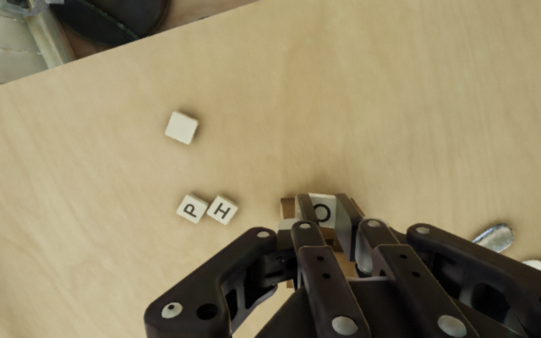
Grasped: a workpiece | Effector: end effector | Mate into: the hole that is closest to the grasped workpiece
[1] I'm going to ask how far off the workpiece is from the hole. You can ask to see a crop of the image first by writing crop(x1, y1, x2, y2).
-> crop(270, 160, 370, 260)
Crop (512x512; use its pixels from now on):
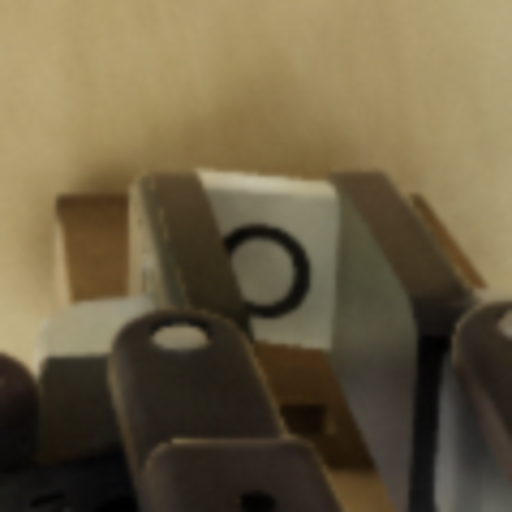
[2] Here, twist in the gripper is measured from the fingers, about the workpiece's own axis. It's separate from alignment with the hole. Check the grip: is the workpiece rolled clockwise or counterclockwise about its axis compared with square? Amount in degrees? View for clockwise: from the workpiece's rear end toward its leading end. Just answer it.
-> clockwise, 17 deg
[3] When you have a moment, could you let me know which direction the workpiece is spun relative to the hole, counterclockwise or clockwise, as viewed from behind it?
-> Clockwise
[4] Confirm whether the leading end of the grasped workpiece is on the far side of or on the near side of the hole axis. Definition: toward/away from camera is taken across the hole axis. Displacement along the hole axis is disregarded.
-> far side
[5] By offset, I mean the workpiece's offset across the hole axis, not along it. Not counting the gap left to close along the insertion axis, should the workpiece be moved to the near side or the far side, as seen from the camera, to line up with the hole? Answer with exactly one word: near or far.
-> near
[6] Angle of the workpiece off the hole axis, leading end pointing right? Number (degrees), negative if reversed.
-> 1
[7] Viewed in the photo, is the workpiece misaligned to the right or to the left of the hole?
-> Right
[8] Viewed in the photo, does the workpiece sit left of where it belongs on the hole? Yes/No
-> No
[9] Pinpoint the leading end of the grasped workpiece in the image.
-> (259, 334)
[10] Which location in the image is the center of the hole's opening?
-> (242, 419)
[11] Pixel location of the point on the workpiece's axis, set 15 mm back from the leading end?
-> (265, 214)
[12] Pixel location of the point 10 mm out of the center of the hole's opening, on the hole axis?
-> (247, 340)
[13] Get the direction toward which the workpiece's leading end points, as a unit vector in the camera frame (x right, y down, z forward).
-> [0.01, 0.95, 0.30]
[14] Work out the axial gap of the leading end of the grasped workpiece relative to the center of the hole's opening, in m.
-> 0.0086 m
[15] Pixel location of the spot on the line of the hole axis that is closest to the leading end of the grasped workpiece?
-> (246, 352)
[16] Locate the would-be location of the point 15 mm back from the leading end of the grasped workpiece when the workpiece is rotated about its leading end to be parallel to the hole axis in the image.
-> (267, 214)
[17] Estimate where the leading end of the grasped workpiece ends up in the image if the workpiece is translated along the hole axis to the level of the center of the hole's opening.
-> (255, 400)
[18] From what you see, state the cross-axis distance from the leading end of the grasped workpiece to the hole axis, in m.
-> 0.0048 m
